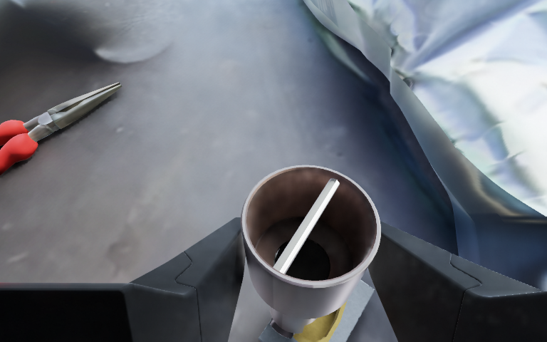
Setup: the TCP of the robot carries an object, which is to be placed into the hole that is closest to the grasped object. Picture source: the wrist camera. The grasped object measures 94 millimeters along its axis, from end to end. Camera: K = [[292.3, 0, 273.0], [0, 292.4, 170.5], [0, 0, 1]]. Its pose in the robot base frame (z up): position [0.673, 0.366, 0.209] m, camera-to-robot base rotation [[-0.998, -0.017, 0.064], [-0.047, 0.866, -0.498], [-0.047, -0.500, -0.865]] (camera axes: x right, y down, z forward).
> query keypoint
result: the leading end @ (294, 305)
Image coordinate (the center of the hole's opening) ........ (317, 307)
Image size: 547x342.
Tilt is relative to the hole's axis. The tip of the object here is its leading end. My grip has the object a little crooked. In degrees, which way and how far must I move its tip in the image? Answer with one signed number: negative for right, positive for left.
-2°
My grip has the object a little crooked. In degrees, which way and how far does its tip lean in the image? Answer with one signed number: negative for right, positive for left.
2°
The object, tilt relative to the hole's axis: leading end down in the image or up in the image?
down
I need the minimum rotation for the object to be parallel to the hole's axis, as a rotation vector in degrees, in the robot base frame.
[-10, 2, 0]
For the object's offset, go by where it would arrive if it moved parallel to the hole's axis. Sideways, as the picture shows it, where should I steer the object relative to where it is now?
Further right
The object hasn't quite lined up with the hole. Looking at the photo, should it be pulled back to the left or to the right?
It should be pulled back to the right.
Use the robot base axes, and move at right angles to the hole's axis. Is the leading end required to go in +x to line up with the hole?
no
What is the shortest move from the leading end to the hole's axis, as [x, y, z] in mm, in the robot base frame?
[-13.2, -0.1, 0.0]
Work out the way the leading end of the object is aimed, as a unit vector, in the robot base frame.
[0.03, 0.18, -0.98]
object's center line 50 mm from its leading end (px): (300, 271)
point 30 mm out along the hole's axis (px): (323, 301)
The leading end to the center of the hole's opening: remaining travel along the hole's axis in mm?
Can't tell exactly from nearly end-on: about 1 to 21 mm. A side view would settle it.
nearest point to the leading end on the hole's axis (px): (318, 306)
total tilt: 10°
